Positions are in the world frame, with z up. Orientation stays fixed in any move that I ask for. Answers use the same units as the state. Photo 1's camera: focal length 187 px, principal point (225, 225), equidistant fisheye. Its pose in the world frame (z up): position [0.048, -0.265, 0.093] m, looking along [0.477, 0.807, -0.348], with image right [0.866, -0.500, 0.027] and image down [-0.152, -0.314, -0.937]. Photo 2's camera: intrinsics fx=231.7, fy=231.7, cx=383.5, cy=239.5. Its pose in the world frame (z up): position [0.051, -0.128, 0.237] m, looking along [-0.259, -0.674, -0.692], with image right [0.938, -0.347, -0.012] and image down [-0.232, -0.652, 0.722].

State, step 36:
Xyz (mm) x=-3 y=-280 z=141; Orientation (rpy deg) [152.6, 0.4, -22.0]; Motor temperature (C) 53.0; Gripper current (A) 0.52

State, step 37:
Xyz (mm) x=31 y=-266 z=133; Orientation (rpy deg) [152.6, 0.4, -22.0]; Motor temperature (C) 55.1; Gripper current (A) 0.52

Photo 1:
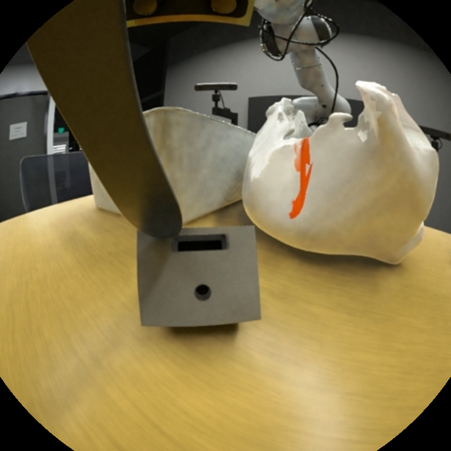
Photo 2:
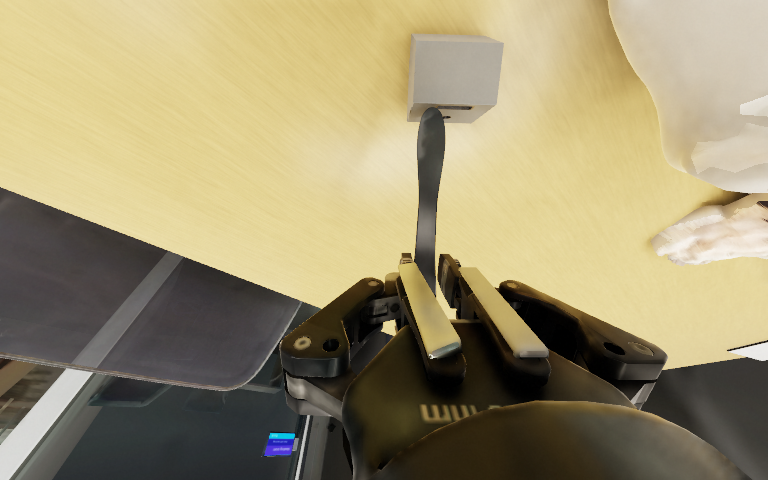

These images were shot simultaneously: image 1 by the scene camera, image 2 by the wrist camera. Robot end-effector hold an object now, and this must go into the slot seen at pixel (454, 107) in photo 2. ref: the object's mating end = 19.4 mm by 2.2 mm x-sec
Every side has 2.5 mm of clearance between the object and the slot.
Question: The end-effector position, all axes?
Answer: x=31 y=-266 z=133
